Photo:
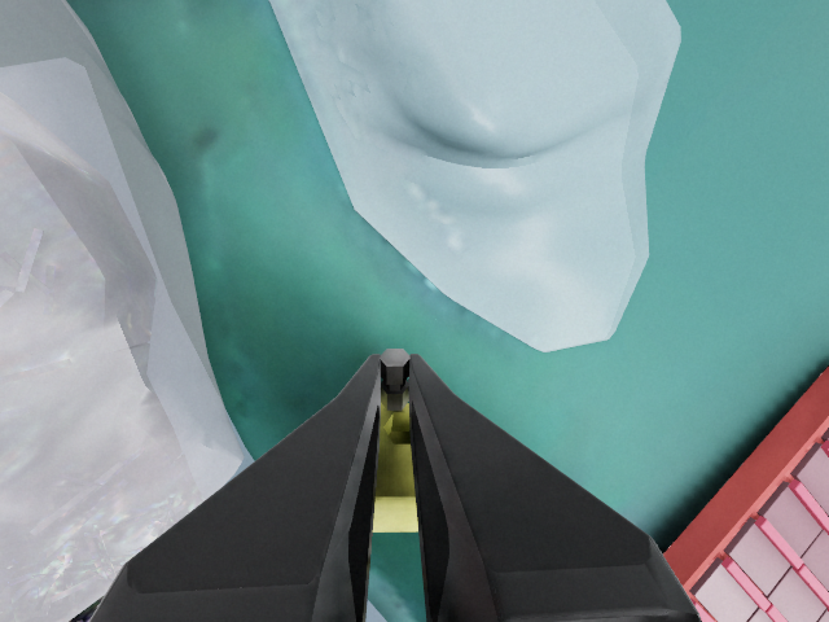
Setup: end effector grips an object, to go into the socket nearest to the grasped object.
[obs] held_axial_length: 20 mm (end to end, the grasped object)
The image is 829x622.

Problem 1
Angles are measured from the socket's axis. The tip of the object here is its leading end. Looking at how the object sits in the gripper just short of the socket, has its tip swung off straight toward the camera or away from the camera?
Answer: Its tip has swung 8° toward the camera.
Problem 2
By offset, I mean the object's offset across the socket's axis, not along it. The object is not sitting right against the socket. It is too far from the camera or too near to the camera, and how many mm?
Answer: Too far from the camera, by 6.0 mm.
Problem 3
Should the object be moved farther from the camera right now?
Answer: No
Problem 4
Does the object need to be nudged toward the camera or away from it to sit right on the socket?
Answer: Toward it
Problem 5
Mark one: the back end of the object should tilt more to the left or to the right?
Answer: right
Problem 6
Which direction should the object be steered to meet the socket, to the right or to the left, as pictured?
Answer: It should be steered to the right.
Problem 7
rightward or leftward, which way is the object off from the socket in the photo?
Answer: leftward
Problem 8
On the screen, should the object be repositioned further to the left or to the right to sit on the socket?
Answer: It should be repositioned further to the right.
